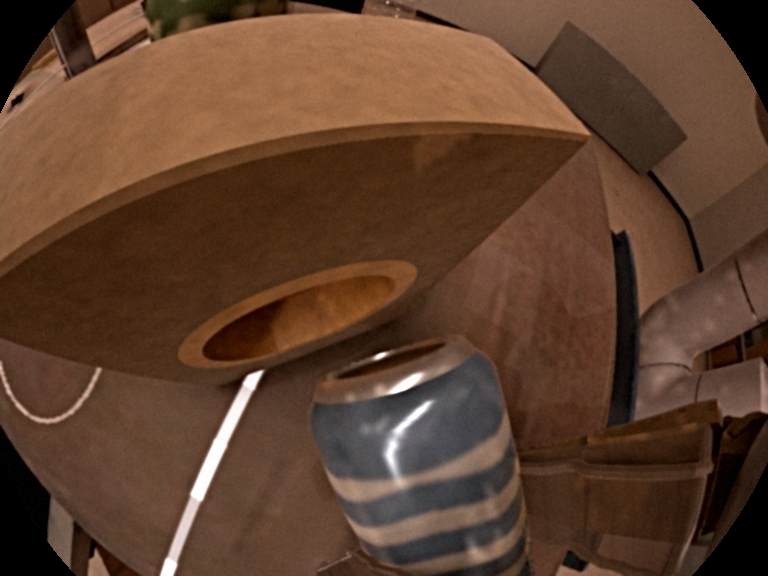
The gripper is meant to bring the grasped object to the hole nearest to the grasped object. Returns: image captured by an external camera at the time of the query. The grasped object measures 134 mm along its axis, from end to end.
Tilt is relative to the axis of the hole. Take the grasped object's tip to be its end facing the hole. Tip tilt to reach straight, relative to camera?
8° away from the camera.

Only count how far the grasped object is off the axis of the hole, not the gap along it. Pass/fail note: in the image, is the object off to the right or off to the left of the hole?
Off to the right

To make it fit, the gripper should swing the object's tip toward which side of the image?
Left

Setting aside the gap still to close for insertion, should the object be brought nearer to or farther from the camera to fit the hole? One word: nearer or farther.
nearer
